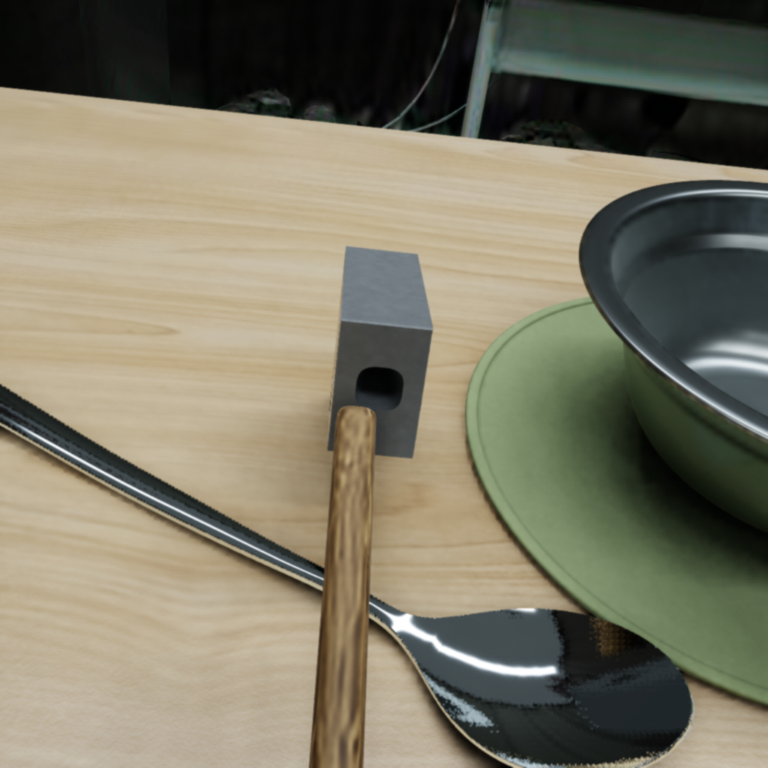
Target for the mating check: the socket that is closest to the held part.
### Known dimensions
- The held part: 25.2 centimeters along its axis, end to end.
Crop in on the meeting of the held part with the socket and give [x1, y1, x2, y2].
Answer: [280, 330, 490, 540]
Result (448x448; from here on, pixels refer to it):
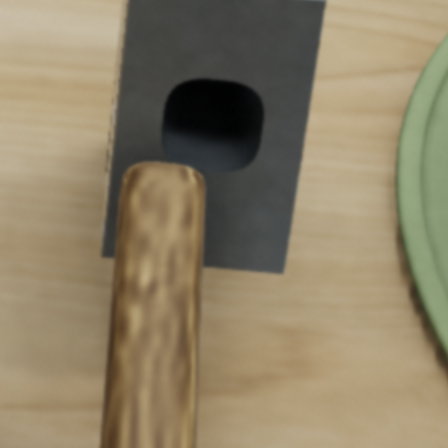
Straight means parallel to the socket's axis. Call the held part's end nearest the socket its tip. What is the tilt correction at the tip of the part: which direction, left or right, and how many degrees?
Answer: Left, 2°
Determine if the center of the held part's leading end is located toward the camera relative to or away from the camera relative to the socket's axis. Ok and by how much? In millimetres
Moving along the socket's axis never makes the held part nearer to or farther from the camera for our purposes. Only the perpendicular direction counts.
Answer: 1 mm toward
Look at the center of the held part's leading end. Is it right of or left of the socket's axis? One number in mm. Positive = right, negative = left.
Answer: -5
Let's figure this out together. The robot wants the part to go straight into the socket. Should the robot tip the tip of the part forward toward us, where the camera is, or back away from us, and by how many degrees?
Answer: Back away from us, 16 degrees.
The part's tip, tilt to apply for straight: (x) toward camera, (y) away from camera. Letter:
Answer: y
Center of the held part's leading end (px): [162, 190]
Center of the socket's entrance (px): [212, 126]
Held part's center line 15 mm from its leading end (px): [155, 318]
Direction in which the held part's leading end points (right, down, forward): [0.01, -0.65, 0.76]
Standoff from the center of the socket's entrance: 14 mm
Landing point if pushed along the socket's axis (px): [163, 119]
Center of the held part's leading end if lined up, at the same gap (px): [215, 197]
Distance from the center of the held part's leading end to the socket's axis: 5 mm
